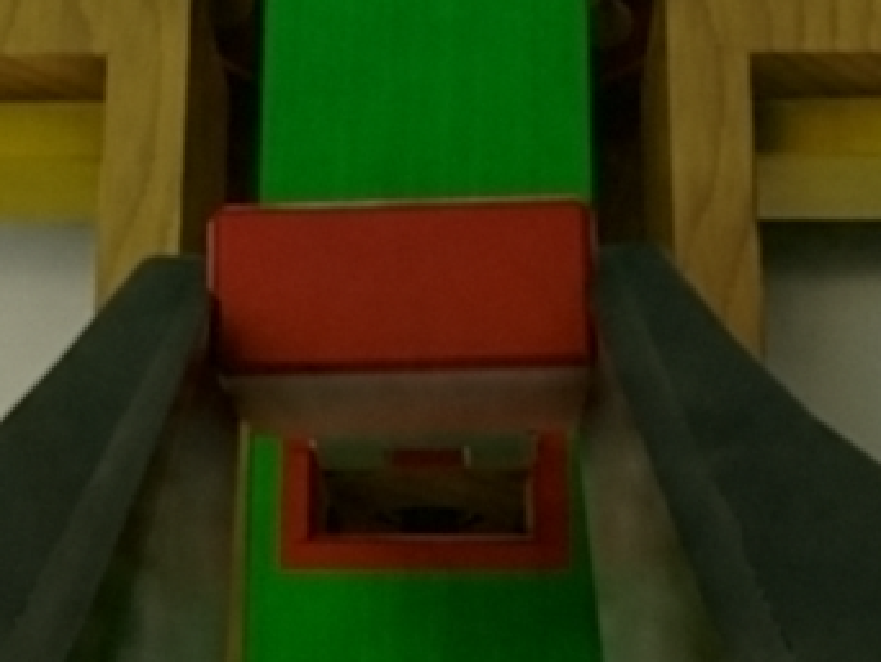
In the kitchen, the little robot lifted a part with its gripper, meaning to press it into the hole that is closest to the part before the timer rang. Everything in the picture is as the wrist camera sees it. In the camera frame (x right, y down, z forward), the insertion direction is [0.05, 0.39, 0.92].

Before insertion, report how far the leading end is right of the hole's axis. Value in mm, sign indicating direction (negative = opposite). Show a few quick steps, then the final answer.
Leading end at [429, 444], hole at [424, 495]
Gap along the axis ≈ 7.0 mm
Pushed straight in, it lands at [431, 464]
Its miss has a component of 7.2 px right
Scale that way ≈ 12.64 px/mm
Offset = 7.2 / 12.64 = 0.6 mm
=> 0.6
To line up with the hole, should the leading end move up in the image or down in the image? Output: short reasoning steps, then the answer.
Leading end at [429, 444], hole at [424, 495]
Gap along the axis ≈ 7.0 mm
Pushed straight in, it lands at [431, 464]
Its miss has a component of 30.1 px up in the image
Scale that way ≈ 12.54 px/mm
Offset = 30.1 / 12.54 = 2.4 mm
=> Down
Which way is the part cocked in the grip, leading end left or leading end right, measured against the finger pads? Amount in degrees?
0°
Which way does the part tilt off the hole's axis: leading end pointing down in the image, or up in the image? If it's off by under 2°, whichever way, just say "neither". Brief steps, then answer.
Leading end at [429, 444]
50 mm back along its center line: [403, 291]
If it were straight, that would be at [410, 239]
The difference has a component of 51.3 px down in the image
At about 16.73 px/mm, that's 51.3 / 16.73 = 3.1 mm
Its rear end leans asin(3.1 / 50) = 4° that way, so its leading end points up in the image
=> Up
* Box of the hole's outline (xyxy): [312, 454, 536, 537]
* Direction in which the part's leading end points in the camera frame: [0.06, 0.33, 0.94]
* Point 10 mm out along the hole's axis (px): [421, 466]
